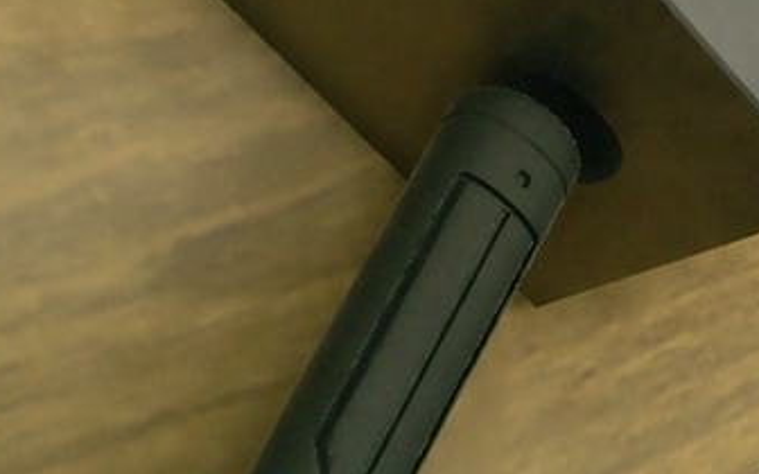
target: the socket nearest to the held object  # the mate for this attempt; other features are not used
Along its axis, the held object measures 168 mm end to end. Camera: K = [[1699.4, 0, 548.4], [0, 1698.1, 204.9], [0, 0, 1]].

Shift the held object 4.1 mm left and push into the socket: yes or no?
No. That move goes the wrong way. Tilt the held object's rear end 7 degrees to the near side, pivoting on its leading end. Move the held object 4.1 mm right. Then guide it straight in.
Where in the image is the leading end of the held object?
[523, 125]
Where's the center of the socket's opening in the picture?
[557, 130]
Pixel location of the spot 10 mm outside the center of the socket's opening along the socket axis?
[529, 184]
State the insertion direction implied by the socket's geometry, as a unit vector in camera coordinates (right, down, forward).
[0.35, -0.70, 0.62]
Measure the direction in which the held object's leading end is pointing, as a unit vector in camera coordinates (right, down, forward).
[0.40, -0.76, 0.52]
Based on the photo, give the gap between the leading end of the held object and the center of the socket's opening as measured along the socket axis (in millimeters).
2.0 mm
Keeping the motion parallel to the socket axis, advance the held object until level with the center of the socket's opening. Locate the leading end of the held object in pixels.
[529, 114]
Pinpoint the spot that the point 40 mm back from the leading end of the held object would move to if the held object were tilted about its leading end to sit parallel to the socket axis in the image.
[395, 365]
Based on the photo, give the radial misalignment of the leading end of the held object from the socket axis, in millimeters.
4.1 mm
